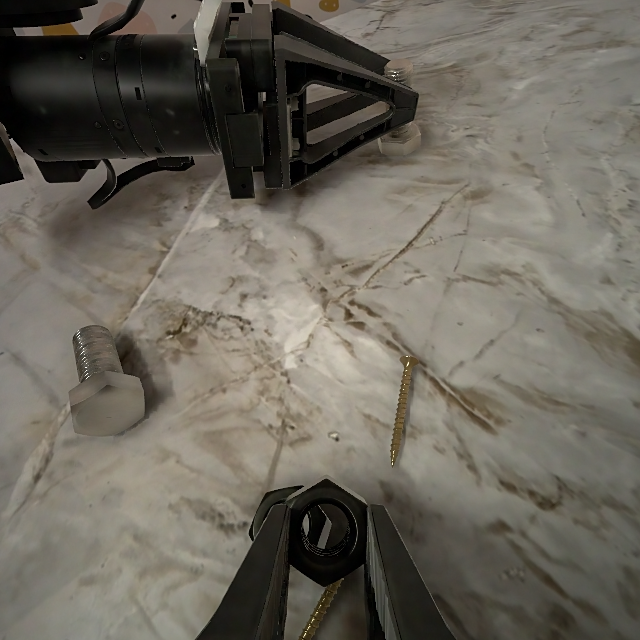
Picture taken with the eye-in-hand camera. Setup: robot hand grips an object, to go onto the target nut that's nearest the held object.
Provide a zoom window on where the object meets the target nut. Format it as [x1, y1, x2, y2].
[220, 390, 470, 640]
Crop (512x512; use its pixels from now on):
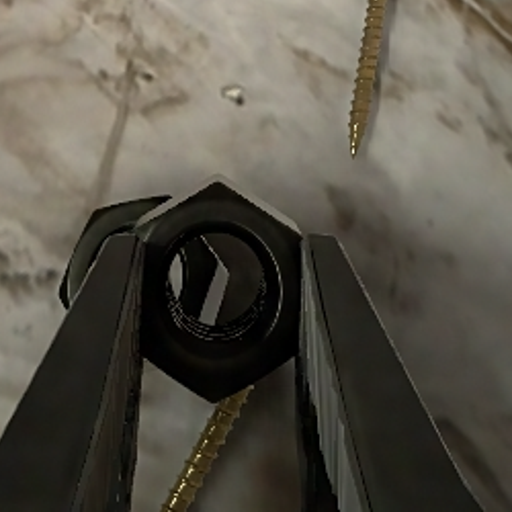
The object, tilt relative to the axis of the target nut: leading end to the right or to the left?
left
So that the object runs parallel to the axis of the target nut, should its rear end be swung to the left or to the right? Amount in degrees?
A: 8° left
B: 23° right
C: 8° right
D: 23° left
A
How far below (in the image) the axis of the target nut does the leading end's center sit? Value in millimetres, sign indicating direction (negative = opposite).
0.4
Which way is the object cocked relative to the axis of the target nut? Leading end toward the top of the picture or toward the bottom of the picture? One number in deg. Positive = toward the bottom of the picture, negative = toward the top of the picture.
-21
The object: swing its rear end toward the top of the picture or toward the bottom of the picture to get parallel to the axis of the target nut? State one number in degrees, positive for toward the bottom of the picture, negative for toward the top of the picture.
-21
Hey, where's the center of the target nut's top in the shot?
(135, 277)
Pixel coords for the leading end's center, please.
(216, 268)
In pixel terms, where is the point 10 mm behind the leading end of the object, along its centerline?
(216, 287)
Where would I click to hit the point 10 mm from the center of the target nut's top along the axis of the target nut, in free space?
(117, 263)
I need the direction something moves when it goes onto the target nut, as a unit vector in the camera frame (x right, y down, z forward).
[0.17, 0.60, 0.79]
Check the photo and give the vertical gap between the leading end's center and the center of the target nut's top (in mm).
6.6 mm
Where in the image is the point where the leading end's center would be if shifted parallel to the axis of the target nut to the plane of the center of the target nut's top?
(223, 277)
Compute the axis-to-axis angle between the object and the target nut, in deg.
22°
